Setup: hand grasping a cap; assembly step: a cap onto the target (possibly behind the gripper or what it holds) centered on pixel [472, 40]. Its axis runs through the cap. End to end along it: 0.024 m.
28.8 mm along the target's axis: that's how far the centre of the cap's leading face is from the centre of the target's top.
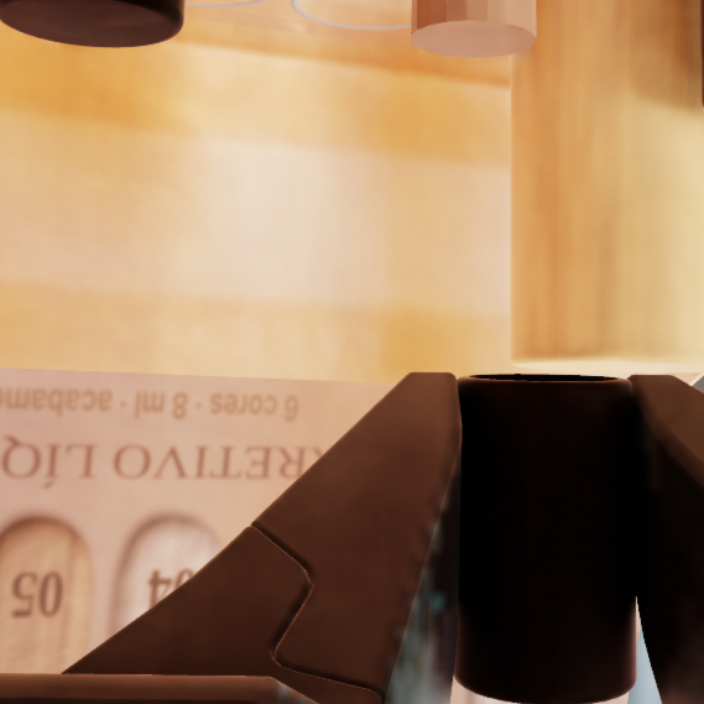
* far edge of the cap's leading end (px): (541, 373)
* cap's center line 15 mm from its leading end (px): (544, 565)
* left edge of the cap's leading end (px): (454, 376)

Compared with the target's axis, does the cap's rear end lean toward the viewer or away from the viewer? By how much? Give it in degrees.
4.7° away
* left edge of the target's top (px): (409, 40)
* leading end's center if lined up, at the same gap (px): (469, 375)

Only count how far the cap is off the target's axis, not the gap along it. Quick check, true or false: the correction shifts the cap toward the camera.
True
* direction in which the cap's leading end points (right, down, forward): [0.01, -0.99, 0.16]
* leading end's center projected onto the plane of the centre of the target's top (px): (541, 45)
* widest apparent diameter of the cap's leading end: 177 px
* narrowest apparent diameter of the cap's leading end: 8 px
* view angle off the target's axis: 72.8°
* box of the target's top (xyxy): [409, 20, 535, 57]
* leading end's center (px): (543, 377)
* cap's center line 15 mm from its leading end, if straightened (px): (544, 568)

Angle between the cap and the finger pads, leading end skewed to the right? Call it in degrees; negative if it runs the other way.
0.0
